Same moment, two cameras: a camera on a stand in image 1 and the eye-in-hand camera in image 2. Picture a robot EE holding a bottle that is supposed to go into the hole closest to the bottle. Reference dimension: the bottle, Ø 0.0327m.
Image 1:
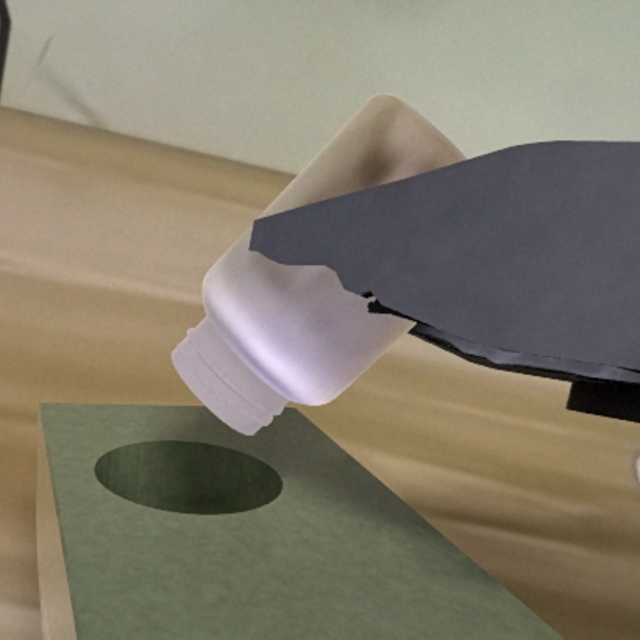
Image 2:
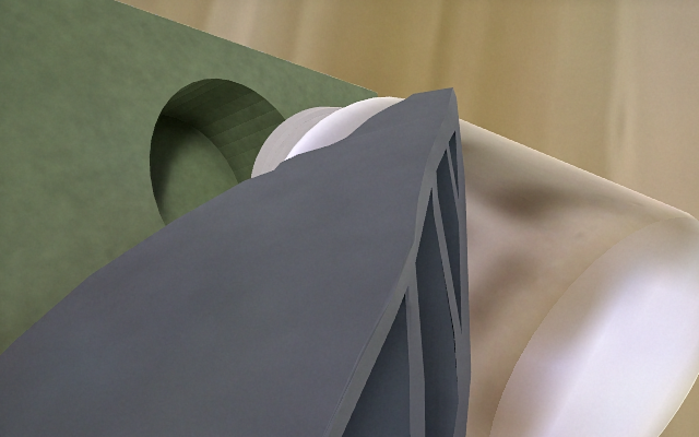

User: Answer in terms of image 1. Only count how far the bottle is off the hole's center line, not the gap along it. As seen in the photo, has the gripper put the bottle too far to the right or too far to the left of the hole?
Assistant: It has put it too far to the right.

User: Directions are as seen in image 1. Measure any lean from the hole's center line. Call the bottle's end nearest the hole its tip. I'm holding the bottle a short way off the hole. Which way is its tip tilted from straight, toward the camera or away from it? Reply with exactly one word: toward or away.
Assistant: away

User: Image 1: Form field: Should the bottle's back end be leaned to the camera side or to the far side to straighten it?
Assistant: The back end should be leaned 3° to the far side.

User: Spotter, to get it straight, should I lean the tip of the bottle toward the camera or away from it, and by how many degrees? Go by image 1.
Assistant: Toward the camera, 3°

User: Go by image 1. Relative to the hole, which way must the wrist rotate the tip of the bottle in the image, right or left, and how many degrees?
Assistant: Right, 38 degrees

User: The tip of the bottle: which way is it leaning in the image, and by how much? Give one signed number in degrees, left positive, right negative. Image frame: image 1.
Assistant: 38°

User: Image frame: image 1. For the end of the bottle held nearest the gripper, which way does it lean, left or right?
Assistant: right
